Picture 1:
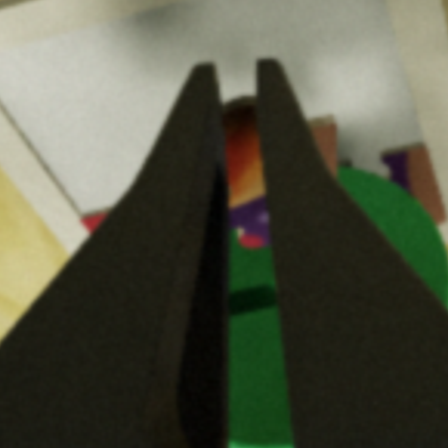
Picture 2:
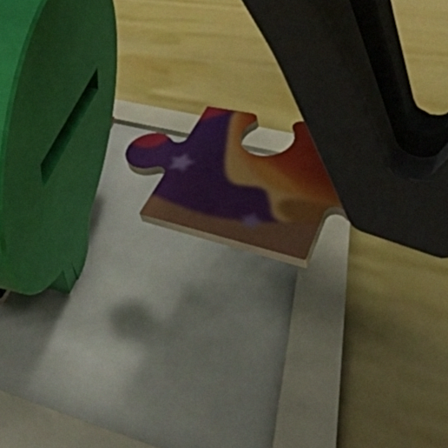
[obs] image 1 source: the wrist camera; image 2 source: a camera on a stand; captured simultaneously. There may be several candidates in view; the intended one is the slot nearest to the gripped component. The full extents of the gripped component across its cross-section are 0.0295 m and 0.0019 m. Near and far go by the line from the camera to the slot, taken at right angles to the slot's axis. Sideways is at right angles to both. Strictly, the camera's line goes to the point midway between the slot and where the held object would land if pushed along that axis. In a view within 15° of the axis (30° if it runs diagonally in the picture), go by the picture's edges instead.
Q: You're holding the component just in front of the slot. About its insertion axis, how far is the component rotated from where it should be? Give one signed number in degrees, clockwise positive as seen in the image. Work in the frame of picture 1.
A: -8°

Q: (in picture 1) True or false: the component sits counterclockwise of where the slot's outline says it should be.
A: True.

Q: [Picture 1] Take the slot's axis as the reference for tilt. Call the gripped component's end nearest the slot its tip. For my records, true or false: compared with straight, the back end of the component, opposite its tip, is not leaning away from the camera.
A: True

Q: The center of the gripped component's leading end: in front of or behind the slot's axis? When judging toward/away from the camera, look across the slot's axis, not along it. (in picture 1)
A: behind

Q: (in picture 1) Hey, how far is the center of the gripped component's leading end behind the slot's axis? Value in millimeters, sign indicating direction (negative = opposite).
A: 4.3

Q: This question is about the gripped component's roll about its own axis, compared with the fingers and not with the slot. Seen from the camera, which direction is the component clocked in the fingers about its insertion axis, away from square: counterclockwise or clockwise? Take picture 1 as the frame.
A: counterclockwise

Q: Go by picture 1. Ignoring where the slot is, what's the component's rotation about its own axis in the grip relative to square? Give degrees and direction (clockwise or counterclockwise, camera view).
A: 9° counterclockwise

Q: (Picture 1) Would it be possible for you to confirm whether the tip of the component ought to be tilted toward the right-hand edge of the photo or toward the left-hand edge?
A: It ought to be tilted toward the right-hand edge.

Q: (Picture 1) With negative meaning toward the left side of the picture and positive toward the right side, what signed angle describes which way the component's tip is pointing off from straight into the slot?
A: -10°

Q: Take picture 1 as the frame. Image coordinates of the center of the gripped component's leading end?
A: (264, 242)

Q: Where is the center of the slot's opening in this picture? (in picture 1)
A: (286, 291)

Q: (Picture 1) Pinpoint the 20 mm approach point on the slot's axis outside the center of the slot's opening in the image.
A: (252, 237)

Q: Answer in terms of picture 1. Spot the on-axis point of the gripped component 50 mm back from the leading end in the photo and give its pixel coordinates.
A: (241, 102)

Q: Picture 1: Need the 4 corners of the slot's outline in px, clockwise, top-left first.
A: (211, 296), (364, 261), (368, 286), (211, 320)

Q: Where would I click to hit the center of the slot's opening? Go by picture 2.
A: (72, 122)

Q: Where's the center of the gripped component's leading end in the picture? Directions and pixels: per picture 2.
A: (129, 149)

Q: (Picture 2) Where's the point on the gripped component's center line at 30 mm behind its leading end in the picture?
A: (276, 180)

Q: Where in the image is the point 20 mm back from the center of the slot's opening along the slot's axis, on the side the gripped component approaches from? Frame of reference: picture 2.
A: (171, 139)

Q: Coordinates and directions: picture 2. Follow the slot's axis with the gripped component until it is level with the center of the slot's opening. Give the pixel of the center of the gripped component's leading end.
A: (74, 139)

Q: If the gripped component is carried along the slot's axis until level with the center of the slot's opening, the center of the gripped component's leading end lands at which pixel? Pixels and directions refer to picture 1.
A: (283, 273)

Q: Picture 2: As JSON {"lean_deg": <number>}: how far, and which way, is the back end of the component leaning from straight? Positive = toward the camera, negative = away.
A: {"lean_deg": 19}

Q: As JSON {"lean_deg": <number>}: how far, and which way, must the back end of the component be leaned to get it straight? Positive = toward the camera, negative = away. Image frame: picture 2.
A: {"lean_deg": -19}

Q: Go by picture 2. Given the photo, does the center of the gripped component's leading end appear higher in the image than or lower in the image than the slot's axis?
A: lower

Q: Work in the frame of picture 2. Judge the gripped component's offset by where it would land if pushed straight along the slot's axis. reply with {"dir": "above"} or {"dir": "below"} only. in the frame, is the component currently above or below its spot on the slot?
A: {"dir": "below"}
